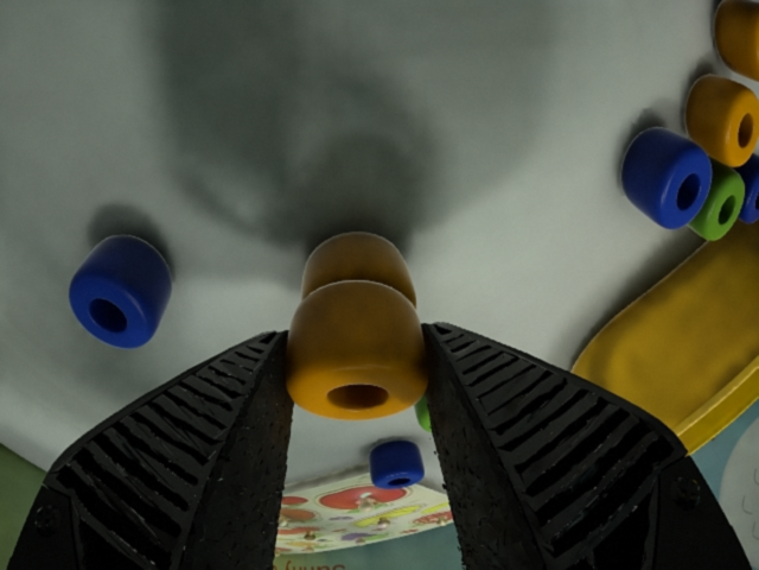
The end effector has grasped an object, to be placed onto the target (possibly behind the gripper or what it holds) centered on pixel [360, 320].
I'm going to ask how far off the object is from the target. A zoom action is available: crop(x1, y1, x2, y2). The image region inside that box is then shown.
crop(230, 160, 510, 440)
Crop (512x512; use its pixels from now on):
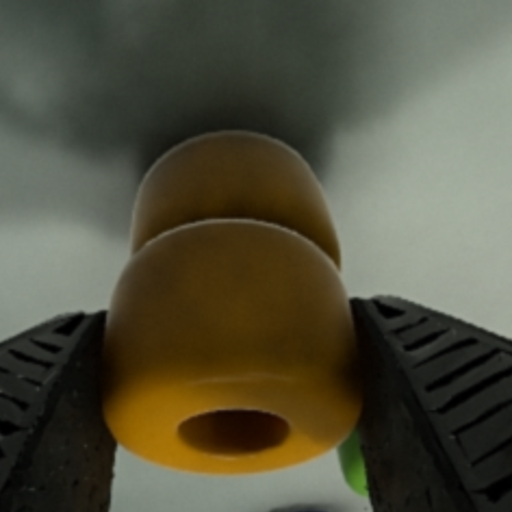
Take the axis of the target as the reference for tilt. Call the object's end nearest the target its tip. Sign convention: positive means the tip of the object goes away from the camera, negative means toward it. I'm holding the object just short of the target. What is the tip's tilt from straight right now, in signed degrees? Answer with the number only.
-8
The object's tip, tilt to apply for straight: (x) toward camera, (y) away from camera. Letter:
y
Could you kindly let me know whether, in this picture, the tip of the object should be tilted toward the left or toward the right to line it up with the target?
The tip should be tilted toward the left.
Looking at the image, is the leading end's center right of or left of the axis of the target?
left
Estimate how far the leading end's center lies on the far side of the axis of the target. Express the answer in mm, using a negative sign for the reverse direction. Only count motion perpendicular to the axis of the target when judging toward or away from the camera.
-3.3
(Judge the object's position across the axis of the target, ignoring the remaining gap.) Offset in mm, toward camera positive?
3.3 mm
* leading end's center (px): x=228, y=289
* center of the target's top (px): x=239, y=293
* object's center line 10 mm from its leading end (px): x=230, y=360
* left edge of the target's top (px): x=137, y=305
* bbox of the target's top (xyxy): [136, 211, 339, 358]
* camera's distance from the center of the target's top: 8.0 cm
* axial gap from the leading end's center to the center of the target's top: 2.4 mm
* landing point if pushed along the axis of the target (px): x=226, y=275
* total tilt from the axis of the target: 9°
